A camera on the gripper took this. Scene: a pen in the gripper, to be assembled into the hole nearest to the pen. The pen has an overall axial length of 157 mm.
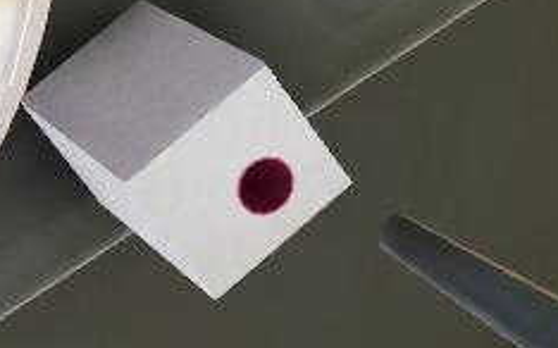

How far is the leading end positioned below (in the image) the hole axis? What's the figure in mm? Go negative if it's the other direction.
-0.9

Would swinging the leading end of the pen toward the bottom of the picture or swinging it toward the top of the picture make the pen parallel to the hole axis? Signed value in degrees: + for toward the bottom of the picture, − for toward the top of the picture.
2

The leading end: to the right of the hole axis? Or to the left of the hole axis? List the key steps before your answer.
Leading end at (392, 230), hole at (265, 186)
Gap along the axis ≈ 23.6 mm
Pushed straight in, it lands at (302, 174)
Its miss has a component of 36.5 px to the right
Scale that way ≈ 8.64 px/mm
Offset = 36.5 / 8.64 = 4.2 mm
=> right

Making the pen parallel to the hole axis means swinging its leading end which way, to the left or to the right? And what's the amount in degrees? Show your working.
Leading end at (392, 230)
20 mm back along its center line: (495, 294)
If it were straight, that would be at (484, 288)
The difference has a component of 11.3 px to the right
At about 10.04 px/mm, that's 11.3 / 10.04 = 1.1 mm
Its back end leans asin(1.1 / 20) = 3° that way, so its leading end points to the left
=> 3 degrees right
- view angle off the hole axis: 26 degrees
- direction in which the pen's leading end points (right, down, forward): [-0.40, -0.21, 0.89]
